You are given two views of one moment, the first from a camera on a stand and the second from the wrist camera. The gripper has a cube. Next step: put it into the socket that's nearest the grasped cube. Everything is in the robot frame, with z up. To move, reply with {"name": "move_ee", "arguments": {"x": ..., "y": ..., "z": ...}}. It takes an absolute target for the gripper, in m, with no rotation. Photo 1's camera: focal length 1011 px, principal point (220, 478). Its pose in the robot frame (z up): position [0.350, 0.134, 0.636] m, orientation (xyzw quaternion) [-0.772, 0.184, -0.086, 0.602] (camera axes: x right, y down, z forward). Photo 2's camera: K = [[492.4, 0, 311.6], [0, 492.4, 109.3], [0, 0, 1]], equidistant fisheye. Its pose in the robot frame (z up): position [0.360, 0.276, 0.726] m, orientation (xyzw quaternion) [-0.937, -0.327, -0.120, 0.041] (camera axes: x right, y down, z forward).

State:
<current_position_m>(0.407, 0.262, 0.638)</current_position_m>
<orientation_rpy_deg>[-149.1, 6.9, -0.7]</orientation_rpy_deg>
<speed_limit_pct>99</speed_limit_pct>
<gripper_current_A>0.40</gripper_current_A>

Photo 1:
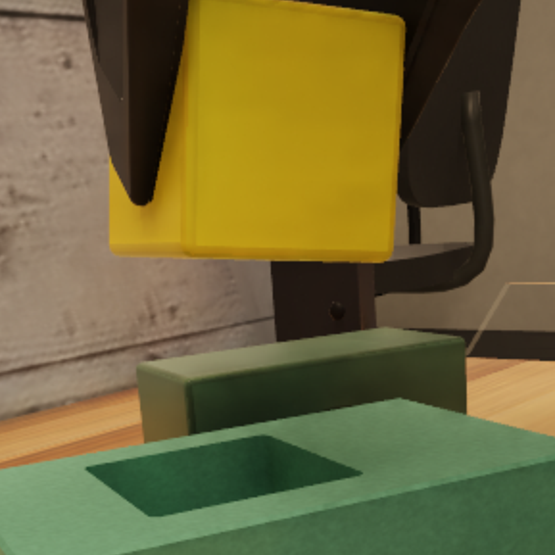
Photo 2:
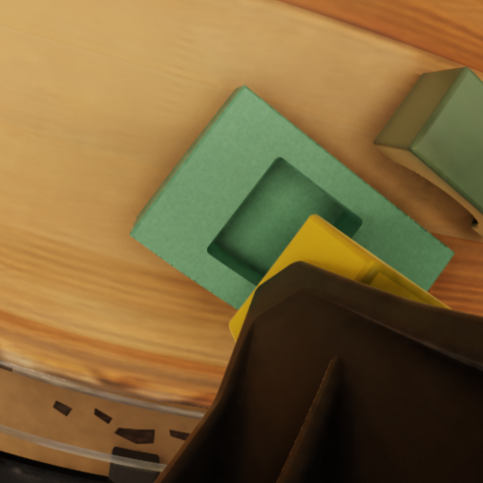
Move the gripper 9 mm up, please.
{"name": "move_ee", "arguments": {"x": 0.407, "y": 0.262, "z": 0.647}}
